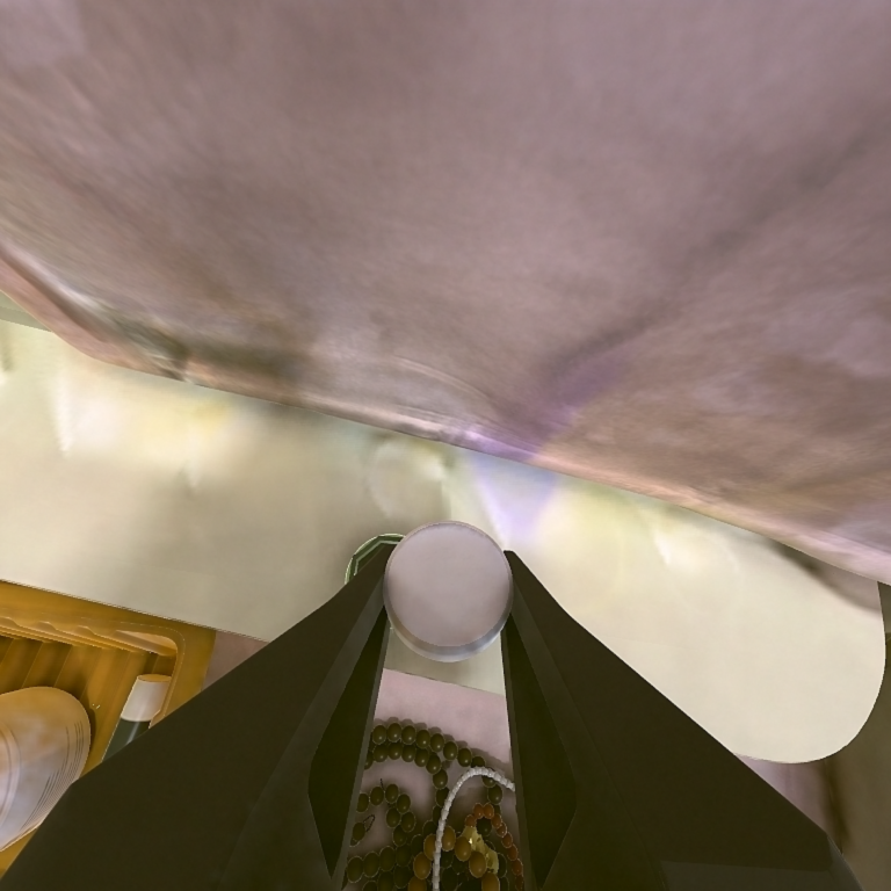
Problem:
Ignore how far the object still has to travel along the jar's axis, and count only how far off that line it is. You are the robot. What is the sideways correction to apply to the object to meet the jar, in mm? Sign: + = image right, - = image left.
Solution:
-15.0 mm
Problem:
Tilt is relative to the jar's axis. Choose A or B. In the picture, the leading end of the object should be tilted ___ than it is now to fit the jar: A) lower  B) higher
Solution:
B
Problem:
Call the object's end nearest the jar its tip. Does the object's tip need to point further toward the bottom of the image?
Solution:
No
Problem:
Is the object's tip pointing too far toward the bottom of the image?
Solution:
Yes
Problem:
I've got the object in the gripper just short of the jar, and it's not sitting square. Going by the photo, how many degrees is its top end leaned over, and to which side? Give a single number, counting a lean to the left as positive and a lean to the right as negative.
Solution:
5°
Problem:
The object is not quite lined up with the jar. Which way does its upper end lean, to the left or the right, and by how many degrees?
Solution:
To the left, 5°
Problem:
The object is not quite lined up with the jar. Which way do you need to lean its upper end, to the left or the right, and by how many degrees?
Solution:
To the right, 5°
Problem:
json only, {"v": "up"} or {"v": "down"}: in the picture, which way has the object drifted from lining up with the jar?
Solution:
{"v": "down"}
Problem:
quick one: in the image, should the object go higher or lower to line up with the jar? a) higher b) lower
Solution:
a
